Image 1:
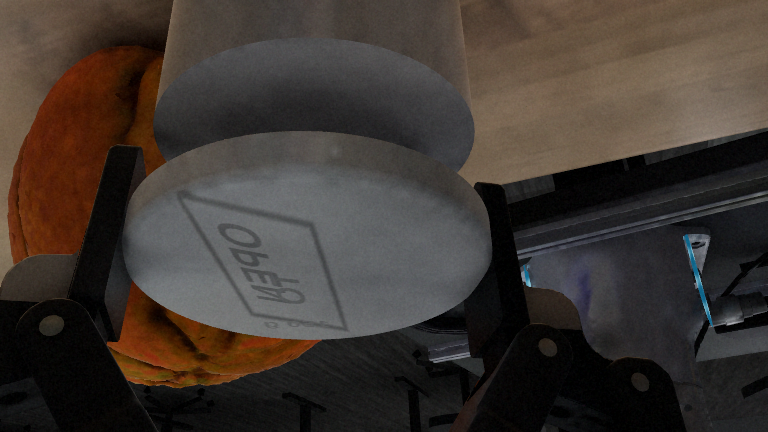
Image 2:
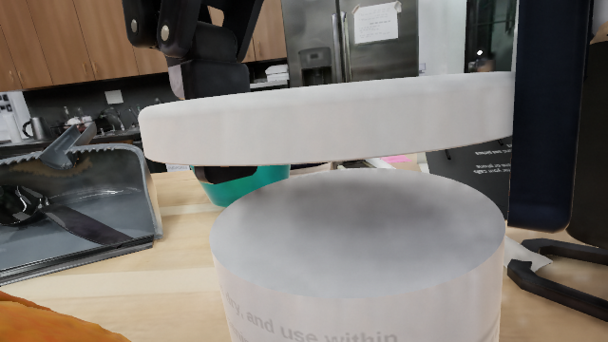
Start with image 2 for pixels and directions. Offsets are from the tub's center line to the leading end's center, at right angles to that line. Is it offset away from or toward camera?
Toward
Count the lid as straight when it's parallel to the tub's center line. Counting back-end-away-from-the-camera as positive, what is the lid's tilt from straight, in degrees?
3.5 degrees
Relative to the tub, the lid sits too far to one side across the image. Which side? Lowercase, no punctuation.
left
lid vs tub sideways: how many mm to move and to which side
3 mm, right
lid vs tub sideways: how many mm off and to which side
3 mm, left
